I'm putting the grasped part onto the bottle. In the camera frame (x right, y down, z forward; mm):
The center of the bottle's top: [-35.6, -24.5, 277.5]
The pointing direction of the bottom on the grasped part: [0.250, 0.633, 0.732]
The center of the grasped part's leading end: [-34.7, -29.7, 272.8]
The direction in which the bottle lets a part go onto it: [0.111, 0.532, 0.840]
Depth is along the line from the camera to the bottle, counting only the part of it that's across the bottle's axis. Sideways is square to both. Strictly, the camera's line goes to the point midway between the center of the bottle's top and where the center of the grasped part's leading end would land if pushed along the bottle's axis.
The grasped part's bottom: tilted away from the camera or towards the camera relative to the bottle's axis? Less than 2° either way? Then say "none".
Towards
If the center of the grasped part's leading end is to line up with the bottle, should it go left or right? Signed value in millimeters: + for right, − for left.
-2.2
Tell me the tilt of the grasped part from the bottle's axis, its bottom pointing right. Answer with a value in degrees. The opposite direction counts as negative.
5
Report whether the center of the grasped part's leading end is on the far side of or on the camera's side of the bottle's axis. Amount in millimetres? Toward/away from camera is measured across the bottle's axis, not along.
1.3 mm to the far side
